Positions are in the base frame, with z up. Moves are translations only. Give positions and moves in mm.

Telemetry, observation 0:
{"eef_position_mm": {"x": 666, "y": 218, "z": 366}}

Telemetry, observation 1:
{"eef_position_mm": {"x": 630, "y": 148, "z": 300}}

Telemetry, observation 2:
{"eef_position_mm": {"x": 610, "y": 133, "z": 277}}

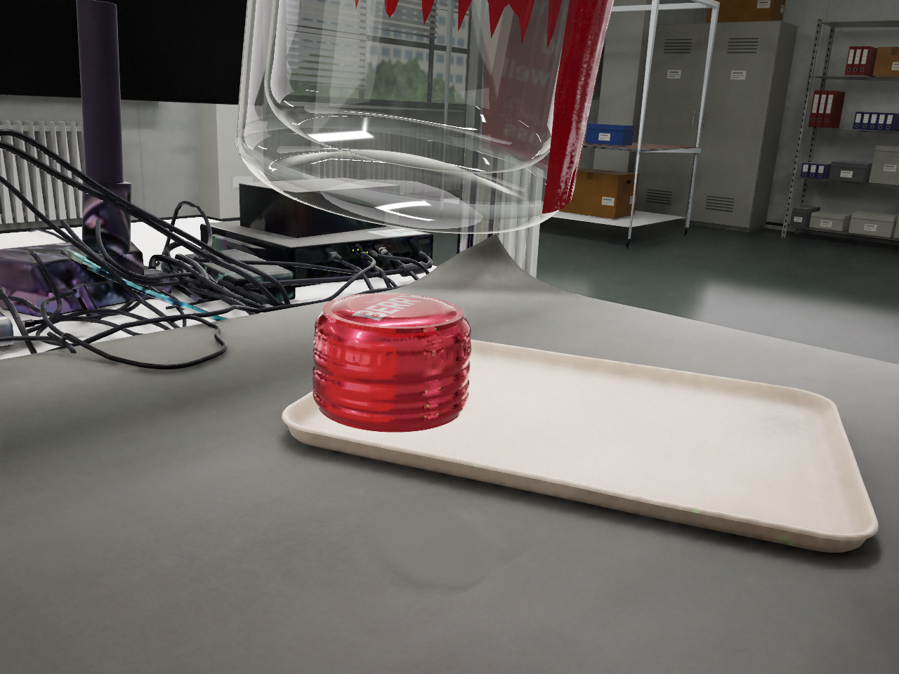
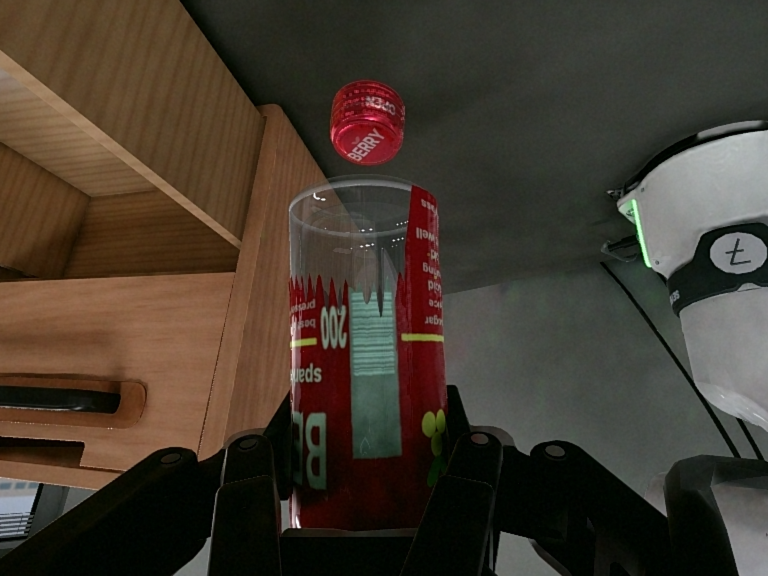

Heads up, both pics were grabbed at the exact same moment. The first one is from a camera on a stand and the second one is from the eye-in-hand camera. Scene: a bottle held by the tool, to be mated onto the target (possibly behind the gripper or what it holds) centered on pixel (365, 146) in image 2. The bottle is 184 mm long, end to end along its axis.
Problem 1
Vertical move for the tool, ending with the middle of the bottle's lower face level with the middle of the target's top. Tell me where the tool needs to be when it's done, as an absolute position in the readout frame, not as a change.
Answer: {"x": 610, "y": 133, "z": 256}
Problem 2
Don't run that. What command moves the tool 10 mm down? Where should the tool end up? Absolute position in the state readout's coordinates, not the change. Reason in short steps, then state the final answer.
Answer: Now at {"x": 610, "y": 133, "z": 277}
Move by {"x": 0, "y": 0, "z": -10}
x: 610 + 0 = 610
y: 133 + 0 = 133
z: 277 - 10 = 267
Answer: {"x": 610, "y": 133, "z": 267}
